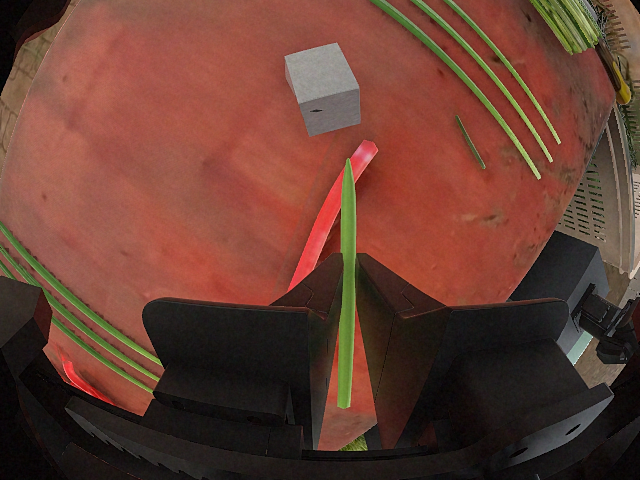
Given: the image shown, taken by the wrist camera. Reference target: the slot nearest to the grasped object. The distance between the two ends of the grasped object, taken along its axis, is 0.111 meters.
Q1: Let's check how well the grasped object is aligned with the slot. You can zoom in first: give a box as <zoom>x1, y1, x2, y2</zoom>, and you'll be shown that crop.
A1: <zoom>270, 90, 410, 230</zoom>
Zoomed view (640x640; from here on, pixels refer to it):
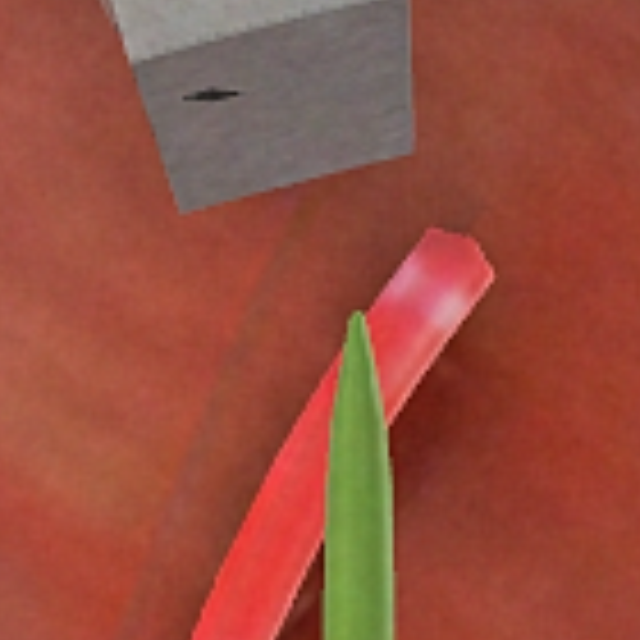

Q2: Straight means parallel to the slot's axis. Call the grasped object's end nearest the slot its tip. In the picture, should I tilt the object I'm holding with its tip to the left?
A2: Yes

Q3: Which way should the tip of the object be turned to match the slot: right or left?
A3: Left

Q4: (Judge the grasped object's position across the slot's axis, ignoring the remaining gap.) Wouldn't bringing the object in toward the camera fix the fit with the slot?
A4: Yes
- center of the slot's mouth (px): (212, 95)
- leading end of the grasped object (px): (357, 312)
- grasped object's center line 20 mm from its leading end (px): (359, 495)
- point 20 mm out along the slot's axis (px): (260, 243)
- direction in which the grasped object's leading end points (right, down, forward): [0.03, -0.98, 0.20]
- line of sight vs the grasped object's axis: 61°
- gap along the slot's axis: 25.9 mm
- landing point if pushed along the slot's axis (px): (291, 122)
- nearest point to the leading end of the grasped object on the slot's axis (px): (275, 292)
